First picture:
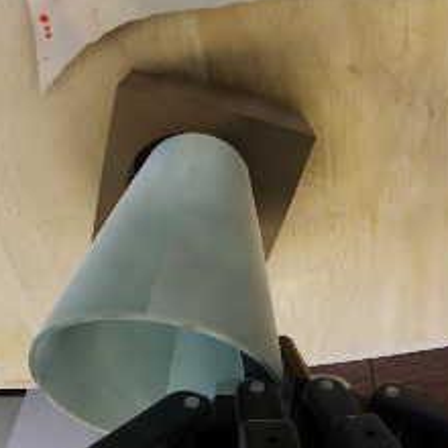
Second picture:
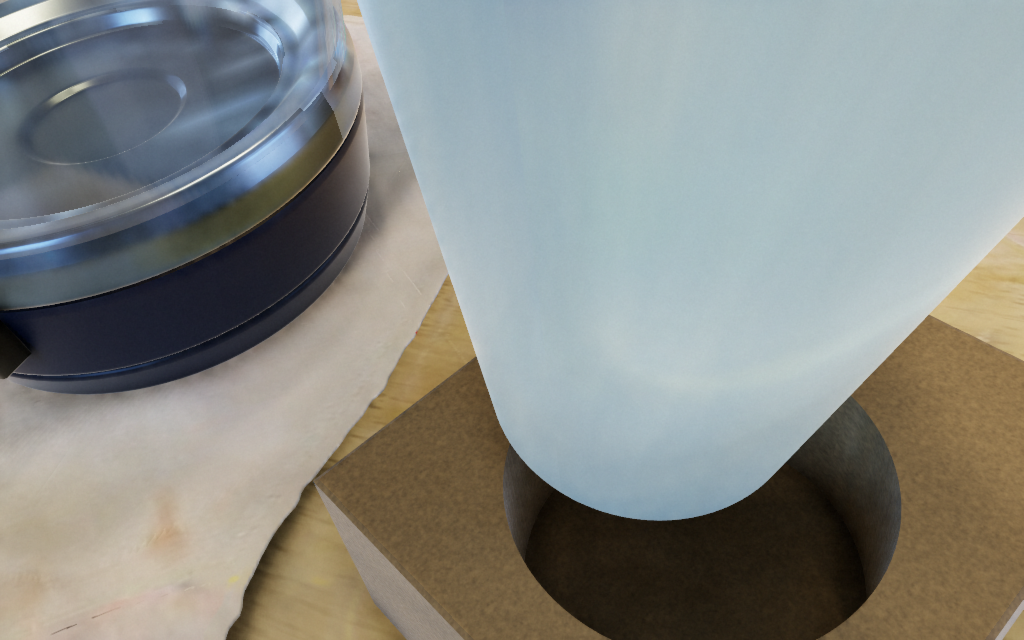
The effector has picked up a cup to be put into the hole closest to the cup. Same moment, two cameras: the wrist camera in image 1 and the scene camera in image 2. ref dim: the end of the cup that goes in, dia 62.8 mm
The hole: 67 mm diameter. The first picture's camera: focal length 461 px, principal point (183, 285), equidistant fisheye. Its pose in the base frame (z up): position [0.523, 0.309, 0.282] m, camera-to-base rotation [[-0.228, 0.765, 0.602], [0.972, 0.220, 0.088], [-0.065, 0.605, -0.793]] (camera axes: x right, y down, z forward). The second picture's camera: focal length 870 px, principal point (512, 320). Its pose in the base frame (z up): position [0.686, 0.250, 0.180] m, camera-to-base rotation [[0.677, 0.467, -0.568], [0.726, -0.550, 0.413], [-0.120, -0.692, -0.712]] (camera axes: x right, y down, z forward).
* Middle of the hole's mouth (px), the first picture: (185, 190)
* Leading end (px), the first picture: (196, 178)
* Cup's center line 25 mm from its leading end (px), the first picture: (190, 207)
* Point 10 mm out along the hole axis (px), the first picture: (184, 198)
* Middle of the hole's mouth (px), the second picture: (694, 472)
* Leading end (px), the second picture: (644, 376)
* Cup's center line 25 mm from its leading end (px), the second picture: (662, 289)
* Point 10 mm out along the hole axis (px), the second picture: (695, 437)
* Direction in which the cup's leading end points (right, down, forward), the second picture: [0.01, 0.58, 0.81]
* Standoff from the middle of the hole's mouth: 12 mm
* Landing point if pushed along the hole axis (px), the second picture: (645, 417)
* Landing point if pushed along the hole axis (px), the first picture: (197, 169)
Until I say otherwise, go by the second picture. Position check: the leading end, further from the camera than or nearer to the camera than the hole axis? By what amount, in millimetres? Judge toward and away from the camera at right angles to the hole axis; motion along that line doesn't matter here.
12 mm further
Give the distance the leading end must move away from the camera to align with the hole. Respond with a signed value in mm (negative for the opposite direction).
-12
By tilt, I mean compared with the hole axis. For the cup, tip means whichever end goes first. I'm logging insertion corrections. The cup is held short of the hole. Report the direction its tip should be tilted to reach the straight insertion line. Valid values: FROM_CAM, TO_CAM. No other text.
TO_CAM
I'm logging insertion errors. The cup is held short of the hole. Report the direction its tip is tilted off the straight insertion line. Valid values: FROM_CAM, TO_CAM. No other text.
FROM_CAM
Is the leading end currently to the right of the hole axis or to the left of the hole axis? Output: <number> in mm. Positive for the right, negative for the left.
-9
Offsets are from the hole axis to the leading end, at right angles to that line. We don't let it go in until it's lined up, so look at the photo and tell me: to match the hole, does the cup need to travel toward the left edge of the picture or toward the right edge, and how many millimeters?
Toward the right edge, 9 mm
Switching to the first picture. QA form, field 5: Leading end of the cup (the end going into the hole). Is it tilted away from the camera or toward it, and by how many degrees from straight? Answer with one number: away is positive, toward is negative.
-10°
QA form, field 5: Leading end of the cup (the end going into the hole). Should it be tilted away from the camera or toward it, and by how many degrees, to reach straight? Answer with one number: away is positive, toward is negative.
10°
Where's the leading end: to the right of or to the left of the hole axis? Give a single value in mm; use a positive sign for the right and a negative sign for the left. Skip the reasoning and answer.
5
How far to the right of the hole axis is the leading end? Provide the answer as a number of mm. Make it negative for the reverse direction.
5
